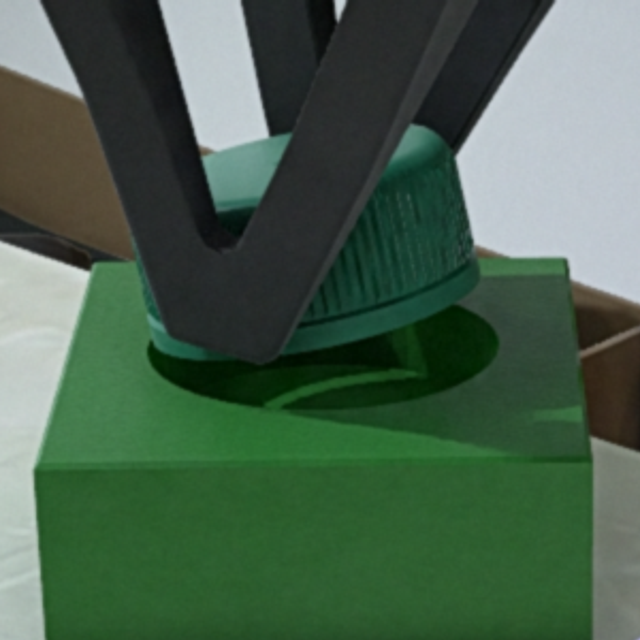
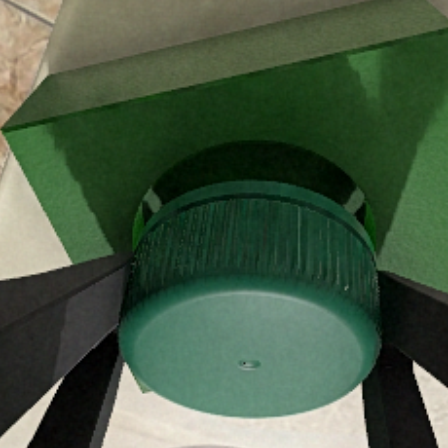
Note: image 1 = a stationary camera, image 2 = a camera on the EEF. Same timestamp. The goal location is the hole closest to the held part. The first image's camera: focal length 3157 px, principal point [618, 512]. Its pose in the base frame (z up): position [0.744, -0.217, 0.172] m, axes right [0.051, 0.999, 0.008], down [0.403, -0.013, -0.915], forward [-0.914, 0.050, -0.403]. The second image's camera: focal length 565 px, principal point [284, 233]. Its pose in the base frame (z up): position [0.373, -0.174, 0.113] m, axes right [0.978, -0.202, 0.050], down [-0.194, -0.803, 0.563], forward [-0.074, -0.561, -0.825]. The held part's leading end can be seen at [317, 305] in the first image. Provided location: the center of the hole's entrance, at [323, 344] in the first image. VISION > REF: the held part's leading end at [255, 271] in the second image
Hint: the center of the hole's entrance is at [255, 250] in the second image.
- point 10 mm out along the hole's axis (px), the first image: [321, 271]
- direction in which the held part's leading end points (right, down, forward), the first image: [0.18, 0.93, 0.32]
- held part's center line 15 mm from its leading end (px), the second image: [252, 341]
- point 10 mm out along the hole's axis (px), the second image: [256, 284]
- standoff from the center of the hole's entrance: 5 mm
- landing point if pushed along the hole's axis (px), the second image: [255, 253]
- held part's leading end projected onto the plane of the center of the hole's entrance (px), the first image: [318, 344]
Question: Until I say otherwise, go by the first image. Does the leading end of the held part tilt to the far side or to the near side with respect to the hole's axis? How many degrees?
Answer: near side, 6°
